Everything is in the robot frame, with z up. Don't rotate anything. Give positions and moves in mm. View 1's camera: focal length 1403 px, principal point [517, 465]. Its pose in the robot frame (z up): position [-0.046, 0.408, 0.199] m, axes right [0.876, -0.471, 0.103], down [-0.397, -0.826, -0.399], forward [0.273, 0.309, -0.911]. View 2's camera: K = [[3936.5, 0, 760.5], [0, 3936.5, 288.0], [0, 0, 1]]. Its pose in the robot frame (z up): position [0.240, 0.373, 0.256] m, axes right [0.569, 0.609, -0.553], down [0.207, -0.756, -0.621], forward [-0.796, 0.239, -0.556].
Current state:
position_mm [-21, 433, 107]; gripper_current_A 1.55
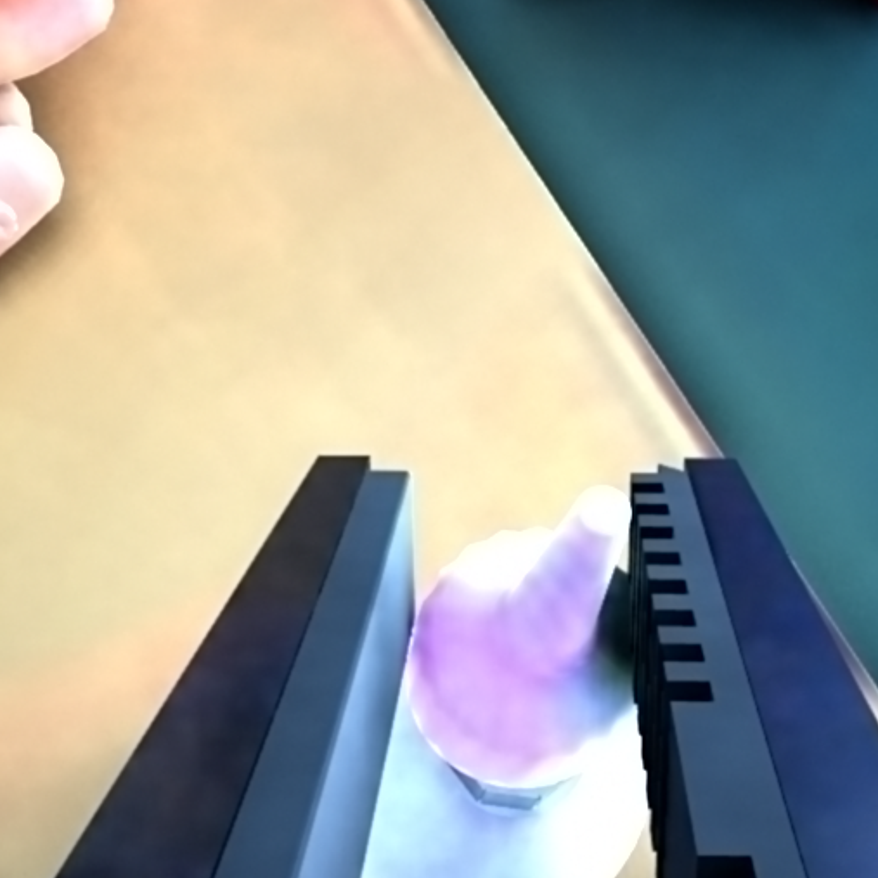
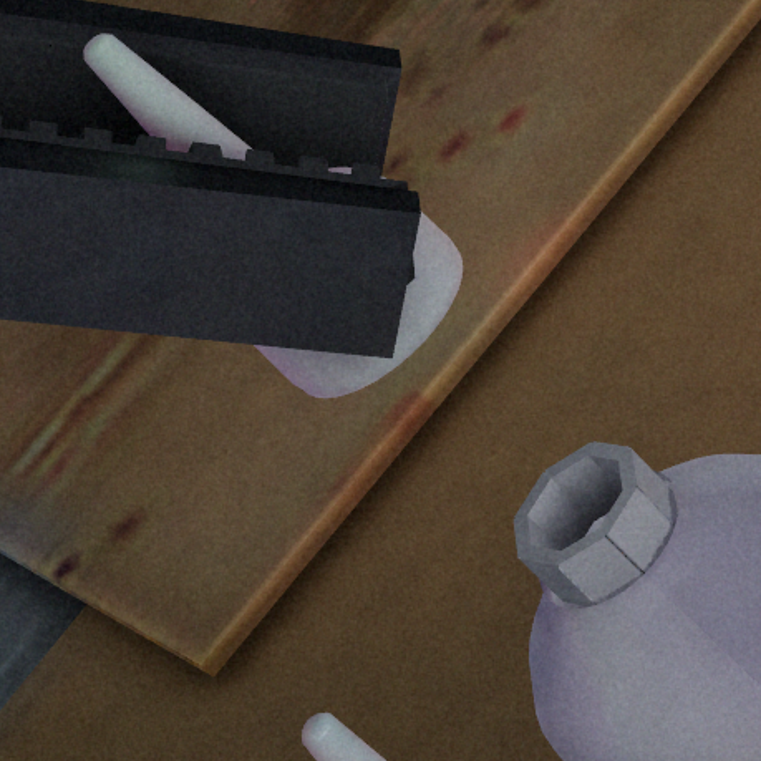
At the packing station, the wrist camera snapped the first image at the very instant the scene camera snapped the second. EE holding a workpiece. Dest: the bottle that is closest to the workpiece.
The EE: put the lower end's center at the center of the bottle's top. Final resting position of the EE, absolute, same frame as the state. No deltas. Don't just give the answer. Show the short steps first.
Now at [-21, 433, 107]
Move by [3, 0, -23]
x: -21 + 3 = -18
y: 433 + 0 = 433
z: 107 - 23 = 84
Answer: [-18, 433, 84]
